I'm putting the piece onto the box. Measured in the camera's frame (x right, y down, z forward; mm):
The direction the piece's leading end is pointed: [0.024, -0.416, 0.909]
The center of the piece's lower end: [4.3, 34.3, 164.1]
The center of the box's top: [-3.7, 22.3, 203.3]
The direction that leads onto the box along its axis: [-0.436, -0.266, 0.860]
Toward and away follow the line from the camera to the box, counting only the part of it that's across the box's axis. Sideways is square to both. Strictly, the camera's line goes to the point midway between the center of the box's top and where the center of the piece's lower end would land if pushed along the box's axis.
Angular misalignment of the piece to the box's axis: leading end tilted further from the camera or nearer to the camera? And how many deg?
further, 13.3°

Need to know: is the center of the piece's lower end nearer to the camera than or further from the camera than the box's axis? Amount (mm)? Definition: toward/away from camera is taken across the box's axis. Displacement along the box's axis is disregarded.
nearer, 7.3 mm

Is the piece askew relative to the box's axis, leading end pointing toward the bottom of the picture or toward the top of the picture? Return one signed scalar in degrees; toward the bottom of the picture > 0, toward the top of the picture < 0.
-25.1

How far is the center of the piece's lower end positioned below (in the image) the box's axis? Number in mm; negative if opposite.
7.8
